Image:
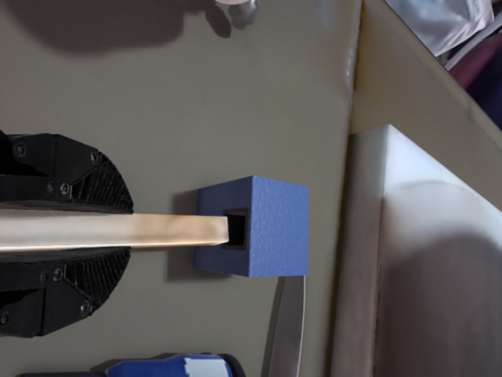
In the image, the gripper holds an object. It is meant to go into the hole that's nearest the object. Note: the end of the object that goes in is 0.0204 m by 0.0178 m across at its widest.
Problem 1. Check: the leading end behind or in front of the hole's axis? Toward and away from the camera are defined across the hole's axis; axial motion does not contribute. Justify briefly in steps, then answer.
Leading end at [221, 231], hole at [233, 228]
Gap along the axis ≈ 6.3 mm
Pushed straight in, it lands at [228, 231]
Its miss has a component of 5.0 px away from the viewer
Scale that way ≈ 0.79 px/mm
Offset = 5.0 / 0.79 = 6.3 mm
So: behind

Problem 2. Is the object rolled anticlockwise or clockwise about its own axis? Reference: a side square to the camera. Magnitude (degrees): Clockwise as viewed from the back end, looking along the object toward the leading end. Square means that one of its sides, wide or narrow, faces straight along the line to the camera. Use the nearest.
10° anticlockwise

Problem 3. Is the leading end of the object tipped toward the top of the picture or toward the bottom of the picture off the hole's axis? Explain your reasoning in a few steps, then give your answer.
Leading end at [221, 231]
50 mm back along its center line: [153, 230]
If it were straight, that would be at [153, 226]
The difference has a component of 4.6 px toward the bottom of the picture
At about 1.63 px/mm, that's 4.6 / 1.63 = 2.8 mm
Its back end leans asin(2.8 / 50) = 3° that way, so its leading end points toward the top of the picture
So: up

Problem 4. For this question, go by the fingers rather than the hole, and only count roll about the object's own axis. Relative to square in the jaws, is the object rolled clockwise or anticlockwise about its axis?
anticlockwise
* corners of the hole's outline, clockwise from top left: [224, 213], [245, 211], [244, 246], [223, 245]
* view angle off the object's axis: 57°
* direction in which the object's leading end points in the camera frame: [0.79, 0.08, 0.61]
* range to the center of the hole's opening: 23.2 cm
